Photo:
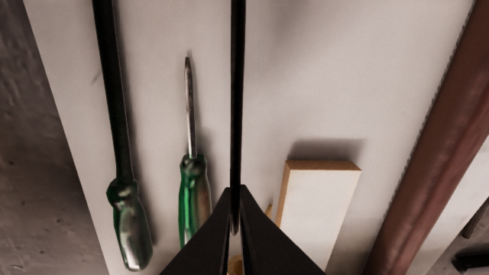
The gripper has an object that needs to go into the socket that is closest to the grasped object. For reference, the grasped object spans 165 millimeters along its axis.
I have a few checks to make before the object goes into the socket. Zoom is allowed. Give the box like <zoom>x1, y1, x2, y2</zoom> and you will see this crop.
<zoom>180, 155, 300, 275</zoom>
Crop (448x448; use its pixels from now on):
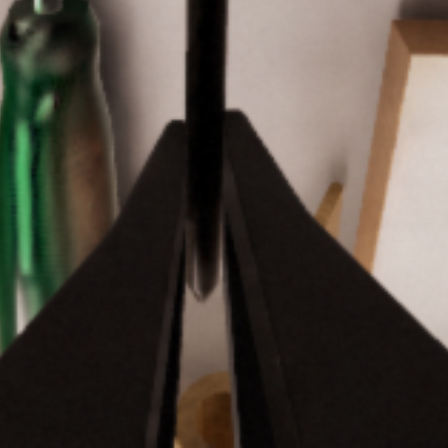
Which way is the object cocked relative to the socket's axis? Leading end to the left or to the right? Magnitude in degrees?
0°
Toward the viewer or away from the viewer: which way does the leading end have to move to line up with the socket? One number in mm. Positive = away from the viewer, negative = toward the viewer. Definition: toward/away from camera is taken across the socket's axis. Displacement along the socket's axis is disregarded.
-6.8
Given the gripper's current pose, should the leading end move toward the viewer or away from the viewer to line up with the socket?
Toward
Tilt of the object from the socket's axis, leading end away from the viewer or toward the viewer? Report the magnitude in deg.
6° toward
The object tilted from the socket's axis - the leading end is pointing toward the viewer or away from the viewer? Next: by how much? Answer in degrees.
6° toward
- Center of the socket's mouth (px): [223, 419]
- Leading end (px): [202, 299]
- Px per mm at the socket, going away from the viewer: 5.8
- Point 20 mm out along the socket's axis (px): [226, 342]
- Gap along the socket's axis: 21.9 mm
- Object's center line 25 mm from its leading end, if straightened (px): [204, 189]
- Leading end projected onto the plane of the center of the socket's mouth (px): [200, 381]
